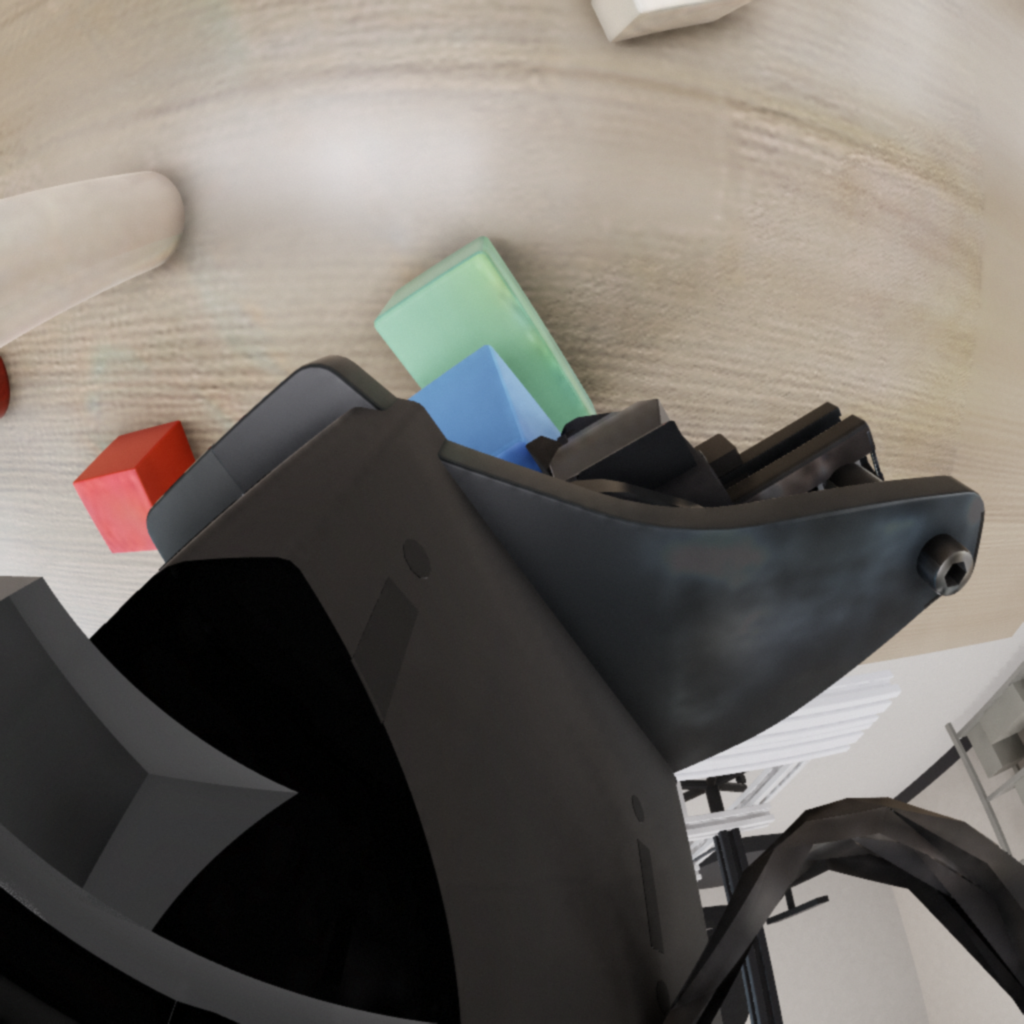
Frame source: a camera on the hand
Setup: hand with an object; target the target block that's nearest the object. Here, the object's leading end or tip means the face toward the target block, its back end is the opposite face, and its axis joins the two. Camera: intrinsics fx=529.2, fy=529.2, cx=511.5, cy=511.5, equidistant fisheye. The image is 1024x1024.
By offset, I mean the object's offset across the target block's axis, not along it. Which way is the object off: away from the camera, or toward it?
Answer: away
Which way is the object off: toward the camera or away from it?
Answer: Away from the camera, 12.6 mm.
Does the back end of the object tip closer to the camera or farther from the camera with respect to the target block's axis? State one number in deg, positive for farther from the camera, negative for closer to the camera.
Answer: 9
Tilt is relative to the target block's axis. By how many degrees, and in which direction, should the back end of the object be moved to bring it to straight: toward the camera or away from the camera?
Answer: 9°, toward the camera
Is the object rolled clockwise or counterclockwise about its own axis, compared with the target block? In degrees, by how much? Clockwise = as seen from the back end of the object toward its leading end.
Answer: Counterclockwise, 1 degree
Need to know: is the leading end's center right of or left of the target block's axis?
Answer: Right
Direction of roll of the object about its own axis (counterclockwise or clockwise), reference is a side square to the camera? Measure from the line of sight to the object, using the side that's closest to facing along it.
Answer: Counterclockwise
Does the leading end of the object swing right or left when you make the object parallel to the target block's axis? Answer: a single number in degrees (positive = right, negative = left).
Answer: 9
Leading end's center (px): (513, 472)
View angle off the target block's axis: 24 degrees
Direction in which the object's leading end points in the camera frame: [-0.20, -0.70, 0.69]
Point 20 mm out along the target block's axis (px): (501, 434)
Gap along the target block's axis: 14.0 mm
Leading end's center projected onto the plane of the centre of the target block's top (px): (510, 440)
